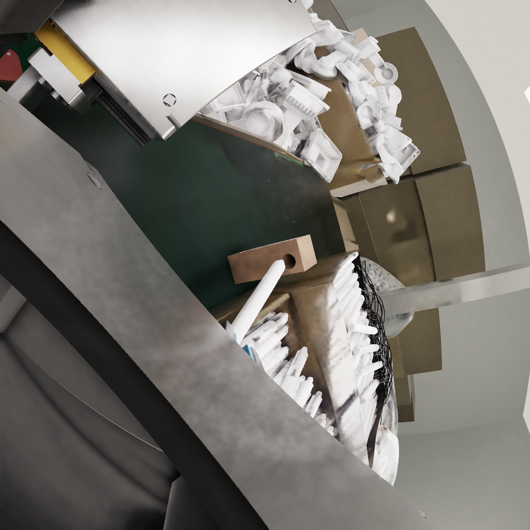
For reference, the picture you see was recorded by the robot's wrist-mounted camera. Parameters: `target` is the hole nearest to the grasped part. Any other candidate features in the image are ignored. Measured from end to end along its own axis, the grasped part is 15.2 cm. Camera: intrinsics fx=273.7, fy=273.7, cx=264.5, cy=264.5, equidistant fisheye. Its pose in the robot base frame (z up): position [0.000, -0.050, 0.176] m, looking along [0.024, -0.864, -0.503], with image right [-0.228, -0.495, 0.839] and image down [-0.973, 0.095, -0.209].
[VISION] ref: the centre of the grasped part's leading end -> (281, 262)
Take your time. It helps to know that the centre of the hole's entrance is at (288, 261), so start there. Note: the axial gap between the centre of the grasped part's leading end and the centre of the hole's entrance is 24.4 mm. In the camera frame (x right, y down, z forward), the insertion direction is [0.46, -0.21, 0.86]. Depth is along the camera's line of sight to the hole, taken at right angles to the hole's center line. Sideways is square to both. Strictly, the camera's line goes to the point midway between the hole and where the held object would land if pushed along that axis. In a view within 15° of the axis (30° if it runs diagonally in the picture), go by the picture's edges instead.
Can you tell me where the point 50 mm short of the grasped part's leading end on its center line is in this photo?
(263, 289)

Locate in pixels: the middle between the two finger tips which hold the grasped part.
(227, 350)

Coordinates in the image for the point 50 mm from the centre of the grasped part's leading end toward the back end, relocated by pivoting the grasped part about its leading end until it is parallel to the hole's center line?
(254, 275)

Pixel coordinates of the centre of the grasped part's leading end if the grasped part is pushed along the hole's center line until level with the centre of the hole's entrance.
(291, 257)

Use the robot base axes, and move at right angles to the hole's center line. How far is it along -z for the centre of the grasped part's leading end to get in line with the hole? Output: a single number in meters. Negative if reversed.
0.0048

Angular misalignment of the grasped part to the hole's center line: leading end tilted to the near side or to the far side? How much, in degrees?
Far side, 1°

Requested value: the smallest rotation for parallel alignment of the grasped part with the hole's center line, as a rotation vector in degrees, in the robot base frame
[-4, 0, -15]

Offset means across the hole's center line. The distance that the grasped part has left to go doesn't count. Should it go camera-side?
No.

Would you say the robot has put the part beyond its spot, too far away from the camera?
No

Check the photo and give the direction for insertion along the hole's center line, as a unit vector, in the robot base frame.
[0.12, -0.99, 0.00]

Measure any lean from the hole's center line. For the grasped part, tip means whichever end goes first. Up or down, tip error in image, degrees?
Up 15°

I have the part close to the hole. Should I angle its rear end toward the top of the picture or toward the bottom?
Top

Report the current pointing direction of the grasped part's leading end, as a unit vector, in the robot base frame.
[0.36, -0.93, -0.07]

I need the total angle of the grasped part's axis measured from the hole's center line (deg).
15°
